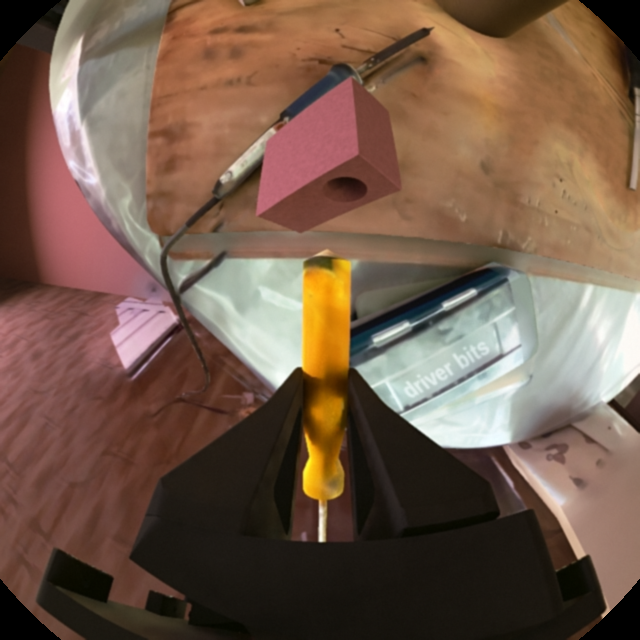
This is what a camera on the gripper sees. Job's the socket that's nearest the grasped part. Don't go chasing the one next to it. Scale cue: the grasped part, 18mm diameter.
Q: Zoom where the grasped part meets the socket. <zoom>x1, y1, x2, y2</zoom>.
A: <zoom>80, 140, 430, 490</zoom>
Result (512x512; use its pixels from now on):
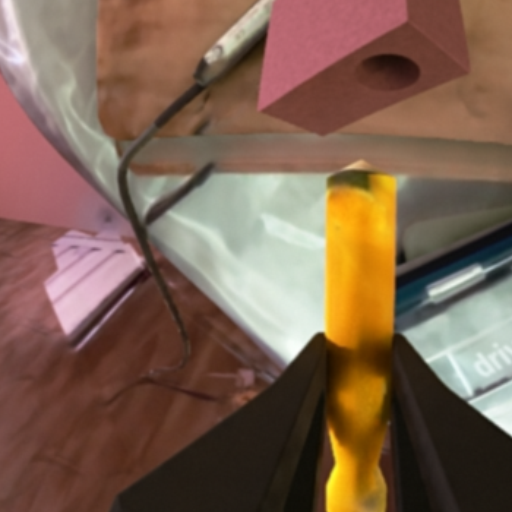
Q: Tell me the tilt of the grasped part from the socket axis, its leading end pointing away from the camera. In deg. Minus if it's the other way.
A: -13
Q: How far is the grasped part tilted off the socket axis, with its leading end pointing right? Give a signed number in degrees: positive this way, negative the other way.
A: 0
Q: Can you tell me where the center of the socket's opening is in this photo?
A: [387, 73]
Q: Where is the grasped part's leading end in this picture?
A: [361, 159]
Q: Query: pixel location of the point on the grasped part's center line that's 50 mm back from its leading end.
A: [359, 349]
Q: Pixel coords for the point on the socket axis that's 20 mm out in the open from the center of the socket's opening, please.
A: [389, 134]
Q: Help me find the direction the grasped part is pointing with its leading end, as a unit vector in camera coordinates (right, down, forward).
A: [0.01, -1.00, -0.07]
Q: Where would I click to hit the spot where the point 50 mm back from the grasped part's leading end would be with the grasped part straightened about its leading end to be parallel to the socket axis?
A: [359, 356]
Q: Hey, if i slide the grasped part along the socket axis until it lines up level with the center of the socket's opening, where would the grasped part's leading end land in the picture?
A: [361, 73]
